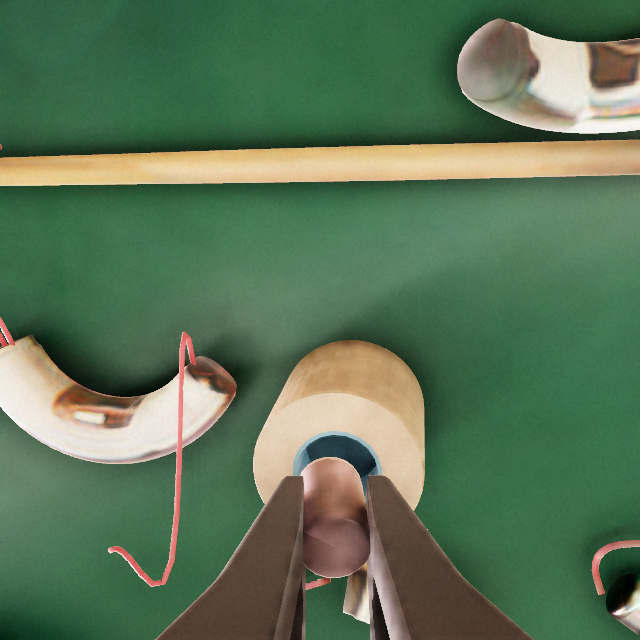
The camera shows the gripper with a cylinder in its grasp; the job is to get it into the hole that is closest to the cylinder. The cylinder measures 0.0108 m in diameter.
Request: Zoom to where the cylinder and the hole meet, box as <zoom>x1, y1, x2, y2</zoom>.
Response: <zoom>260, 340, 490, 570</zoom>
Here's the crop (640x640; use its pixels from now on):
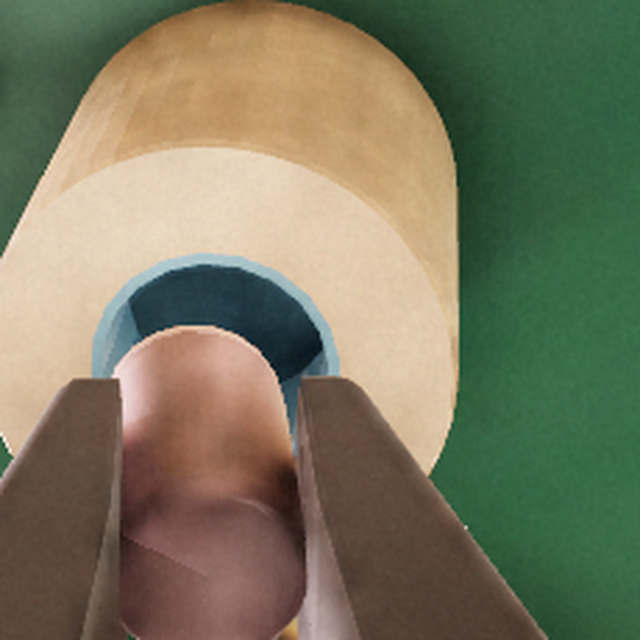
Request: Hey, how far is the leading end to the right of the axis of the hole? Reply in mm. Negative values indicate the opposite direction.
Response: -1
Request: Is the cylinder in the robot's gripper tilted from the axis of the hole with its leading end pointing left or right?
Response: left
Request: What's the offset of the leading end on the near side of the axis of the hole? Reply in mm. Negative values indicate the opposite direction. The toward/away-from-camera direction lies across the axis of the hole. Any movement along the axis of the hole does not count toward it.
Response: 3
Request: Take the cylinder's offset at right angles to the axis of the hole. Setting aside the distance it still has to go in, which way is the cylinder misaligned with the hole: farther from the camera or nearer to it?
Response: Nearer
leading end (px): (192, 400)
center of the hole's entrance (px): (214, 369)
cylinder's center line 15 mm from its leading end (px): (204, 536)
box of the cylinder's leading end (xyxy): [103, 319, 281, 480]
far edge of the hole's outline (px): (190, 467)
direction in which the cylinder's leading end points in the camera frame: [-0.03, -0.27, 0.96]
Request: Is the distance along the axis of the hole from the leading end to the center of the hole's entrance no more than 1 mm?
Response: no
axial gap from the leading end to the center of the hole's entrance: 11 mm
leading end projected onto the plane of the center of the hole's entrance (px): (211, 325)
